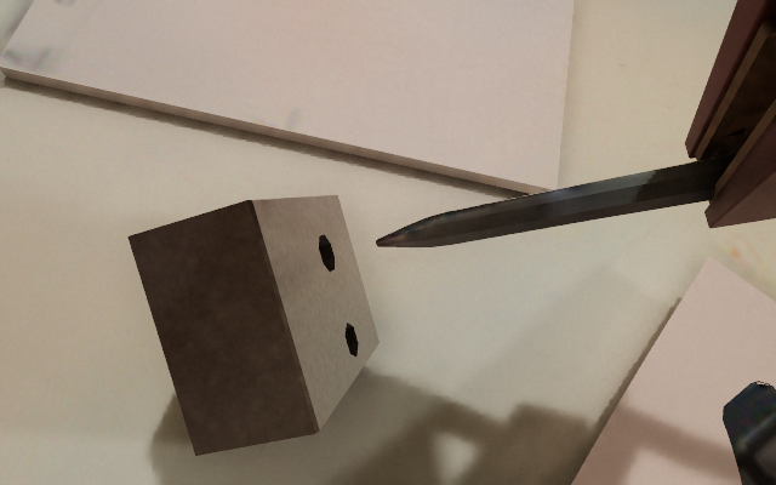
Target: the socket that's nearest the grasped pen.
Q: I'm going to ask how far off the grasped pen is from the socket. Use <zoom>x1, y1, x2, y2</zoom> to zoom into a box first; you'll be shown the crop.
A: <zoom>300, 110, 530, 340</zoom>
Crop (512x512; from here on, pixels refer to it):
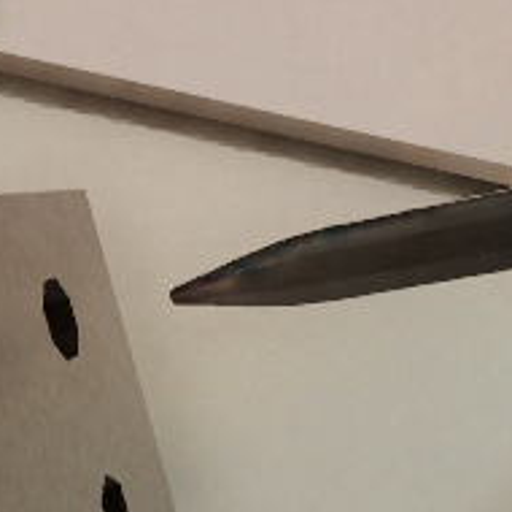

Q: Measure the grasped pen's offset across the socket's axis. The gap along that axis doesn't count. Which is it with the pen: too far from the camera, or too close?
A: Too far from the camera, 3 mm.

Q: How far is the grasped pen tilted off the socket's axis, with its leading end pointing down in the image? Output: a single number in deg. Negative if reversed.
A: -3

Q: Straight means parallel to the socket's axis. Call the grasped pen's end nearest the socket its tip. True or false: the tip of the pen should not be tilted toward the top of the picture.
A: True

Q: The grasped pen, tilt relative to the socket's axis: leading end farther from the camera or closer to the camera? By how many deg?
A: Farther, 10°

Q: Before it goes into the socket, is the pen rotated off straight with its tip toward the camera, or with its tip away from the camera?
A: It's rotated with its tip away from the camera.

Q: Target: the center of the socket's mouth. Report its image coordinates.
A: [61, 319]

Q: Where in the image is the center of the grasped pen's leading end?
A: [171, 297]

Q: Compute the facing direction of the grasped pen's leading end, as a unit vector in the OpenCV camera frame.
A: [-0.90, 0.19, 0.39]

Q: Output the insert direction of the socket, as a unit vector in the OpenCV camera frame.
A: [-0.94, 0.25, 0.21]

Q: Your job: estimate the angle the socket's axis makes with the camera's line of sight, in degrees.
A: 71°

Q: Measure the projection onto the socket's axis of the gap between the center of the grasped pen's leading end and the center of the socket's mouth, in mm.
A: 11 mm

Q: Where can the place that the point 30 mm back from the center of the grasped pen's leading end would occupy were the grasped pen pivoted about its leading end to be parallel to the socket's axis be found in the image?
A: [454, 221]

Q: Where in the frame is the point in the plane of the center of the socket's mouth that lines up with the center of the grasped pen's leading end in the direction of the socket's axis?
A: [71, 323]

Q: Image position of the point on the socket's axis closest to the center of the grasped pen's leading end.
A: [163, 291]
